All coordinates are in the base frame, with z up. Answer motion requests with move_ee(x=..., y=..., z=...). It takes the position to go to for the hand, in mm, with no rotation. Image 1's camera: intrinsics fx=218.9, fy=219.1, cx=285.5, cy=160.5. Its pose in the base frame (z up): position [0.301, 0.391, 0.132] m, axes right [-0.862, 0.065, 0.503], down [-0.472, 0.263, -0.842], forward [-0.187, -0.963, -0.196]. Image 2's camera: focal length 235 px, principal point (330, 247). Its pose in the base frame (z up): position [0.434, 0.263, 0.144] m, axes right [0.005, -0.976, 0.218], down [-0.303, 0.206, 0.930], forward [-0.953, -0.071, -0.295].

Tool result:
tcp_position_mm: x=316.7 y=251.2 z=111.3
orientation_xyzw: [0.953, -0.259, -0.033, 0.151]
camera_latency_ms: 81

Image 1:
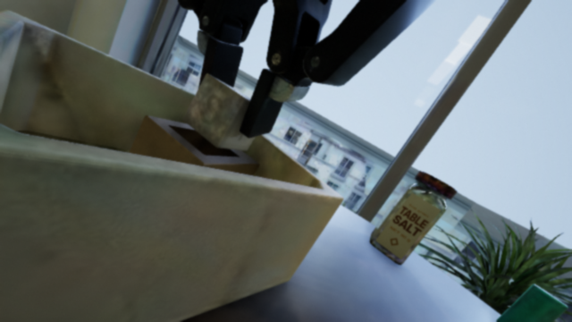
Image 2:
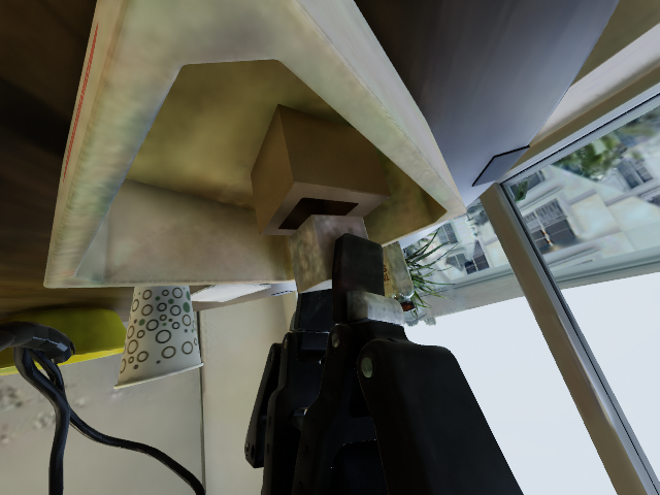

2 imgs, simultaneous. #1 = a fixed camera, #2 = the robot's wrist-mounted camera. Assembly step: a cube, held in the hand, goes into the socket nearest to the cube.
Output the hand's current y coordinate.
251.2
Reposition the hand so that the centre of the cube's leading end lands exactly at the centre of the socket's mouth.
move_ee(x=320.2, y=253.3, z=106.0)
